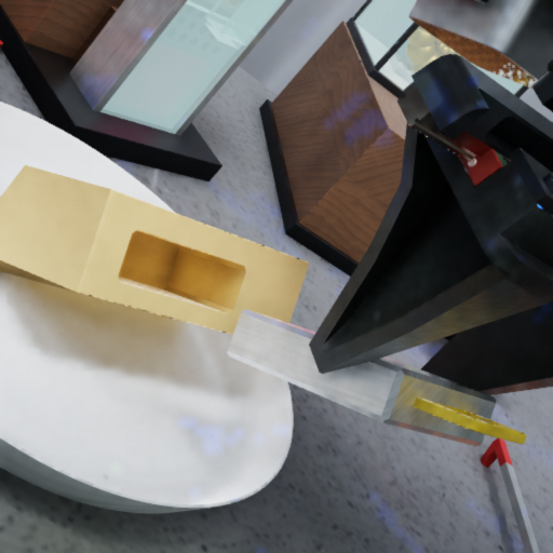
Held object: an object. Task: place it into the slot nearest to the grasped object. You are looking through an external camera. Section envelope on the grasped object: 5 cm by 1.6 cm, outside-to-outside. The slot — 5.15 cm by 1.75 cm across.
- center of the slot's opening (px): (185, 273)
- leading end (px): (283, 346)
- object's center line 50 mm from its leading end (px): (394, 390)
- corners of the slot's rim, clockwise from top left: (134, 228), (247, 267), (231, 315), (116, 281)
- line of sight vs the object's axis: 46°
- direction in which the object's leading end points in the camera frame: [-0.66, -0.22, 0.72]
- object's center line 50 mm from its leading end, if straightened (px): (396, 389)
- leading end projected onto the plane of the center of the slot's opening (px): (241, 329)

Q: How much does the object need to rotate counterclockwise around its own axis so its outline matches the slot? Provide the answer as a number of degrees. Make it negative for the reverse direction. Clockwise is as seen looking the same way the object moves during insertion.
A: 1

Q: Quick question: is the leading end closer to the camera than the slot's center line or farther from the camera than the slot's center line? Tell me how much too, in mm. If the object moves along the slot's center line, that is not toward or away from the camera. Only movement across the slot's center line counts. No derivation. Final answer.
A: farther, 33 mm

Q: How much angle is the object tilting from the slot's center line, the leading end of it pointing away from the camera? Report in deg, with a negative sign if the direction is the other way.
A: 1

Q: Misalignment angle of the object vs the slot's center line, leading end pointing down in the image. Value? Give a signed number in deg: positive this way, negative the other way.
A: 0
